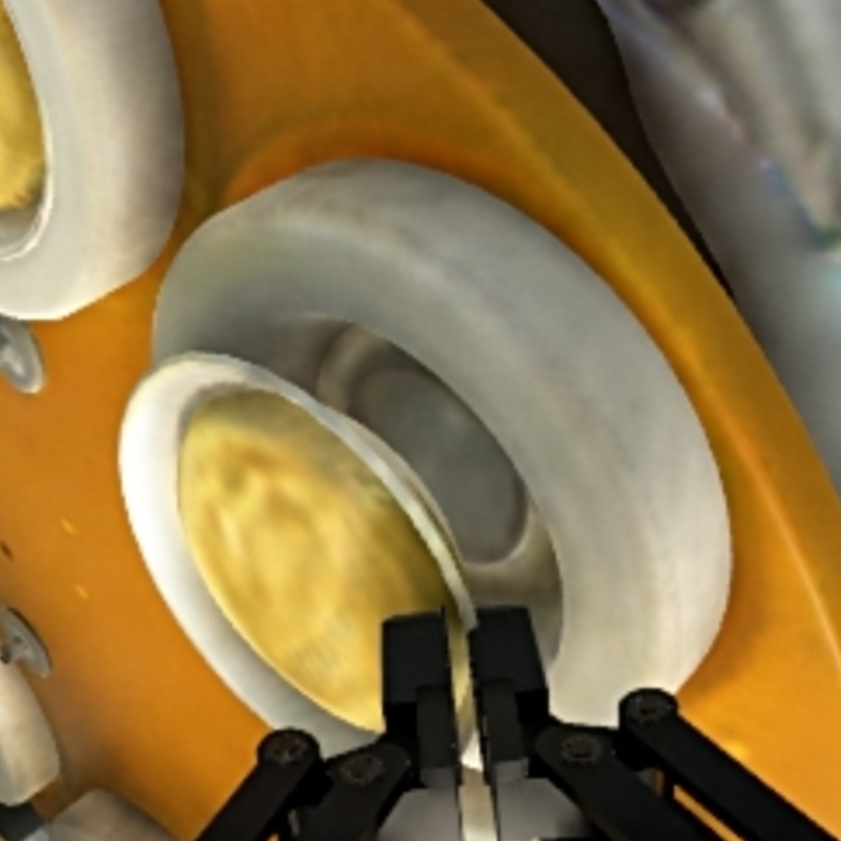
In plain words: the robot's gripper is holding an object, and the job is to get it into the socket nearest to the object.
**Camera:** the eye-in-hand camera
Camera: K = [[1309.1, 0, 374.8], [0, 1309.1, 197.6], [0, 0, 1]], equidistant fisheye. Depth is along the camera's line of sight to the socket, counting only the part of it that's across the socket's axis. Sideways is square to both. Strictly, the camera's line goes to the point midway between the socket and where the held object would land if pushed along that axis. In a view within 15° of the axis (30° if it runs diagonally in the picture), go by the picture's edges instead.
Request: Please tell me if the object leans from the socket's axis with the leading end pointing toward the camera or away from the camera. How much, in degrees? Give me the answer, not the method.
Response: Away, 2 degrees
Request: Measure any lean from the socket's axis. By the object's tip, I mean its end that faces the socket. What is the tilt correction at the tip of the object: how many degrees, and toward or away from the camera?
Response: 2° toward the camera
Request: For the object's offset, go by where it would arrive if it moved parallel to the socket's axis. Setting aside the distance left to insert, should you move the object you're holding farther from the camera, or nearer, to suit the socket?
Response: Nearer
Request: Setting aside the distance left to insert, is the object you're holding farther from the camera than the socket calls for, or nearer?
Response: Farther
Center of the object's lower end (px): [348, 535]
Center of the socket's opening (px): [374, 520]
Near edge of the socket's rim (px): [490, 432]
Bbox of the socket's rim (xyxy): [219, 314, 562, 704]
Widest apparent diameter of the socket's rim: 457 px
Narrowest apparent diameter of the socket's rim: 251 px
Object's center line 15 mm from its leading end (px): [281, 585]
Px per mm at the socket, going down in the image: 6.5
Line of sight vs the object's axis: 56 degrees
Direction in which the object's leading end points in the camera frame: [0.65, -0.34, 0.68]
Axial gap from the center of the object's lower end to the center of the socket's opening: 2 mm
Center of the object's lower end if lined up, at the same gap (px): [363, 528]
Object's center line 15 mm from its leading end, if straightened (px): [280, 586]
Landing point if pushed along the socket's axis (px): [359, 527]
